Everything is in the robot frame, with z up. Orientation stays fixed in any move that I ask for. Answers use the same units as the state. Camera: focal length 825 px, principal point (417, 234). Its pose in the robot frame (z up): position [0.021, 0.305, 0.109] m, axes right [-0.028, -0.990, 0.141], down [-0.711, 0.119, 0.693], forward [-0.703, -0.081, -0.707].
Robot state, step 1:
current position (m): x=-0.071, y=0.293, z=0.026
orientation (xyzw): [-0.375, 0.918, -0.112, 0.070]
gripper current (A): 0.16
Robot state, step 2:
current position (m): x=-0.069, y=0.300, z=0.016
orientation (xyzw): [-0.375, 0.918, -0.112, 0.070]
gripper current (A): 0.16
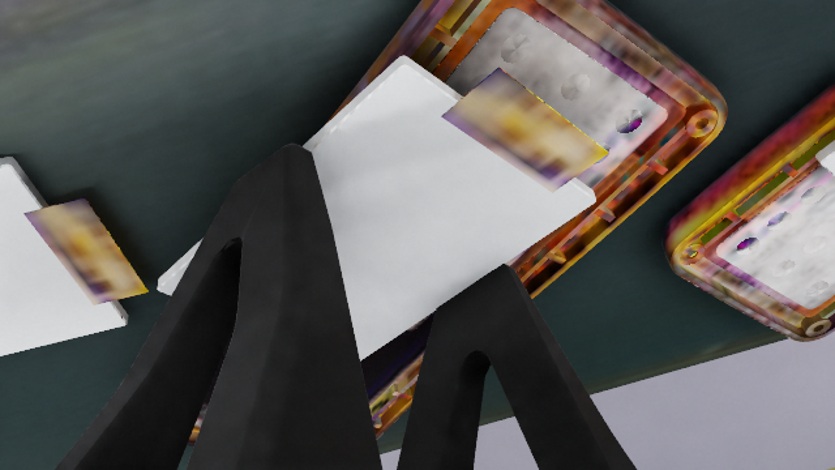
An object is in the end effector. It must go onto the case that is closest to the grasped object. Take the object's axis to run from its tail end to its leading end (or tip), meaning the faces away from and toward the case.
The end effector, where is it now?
x=-0.069, y=0.300, z=0.016

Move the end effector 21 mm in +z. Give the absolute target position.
x=-0.069, y=0.300, z=0.037

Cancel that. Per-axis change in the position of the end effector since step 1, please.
x=0.002, y=0.007, z=-0.010
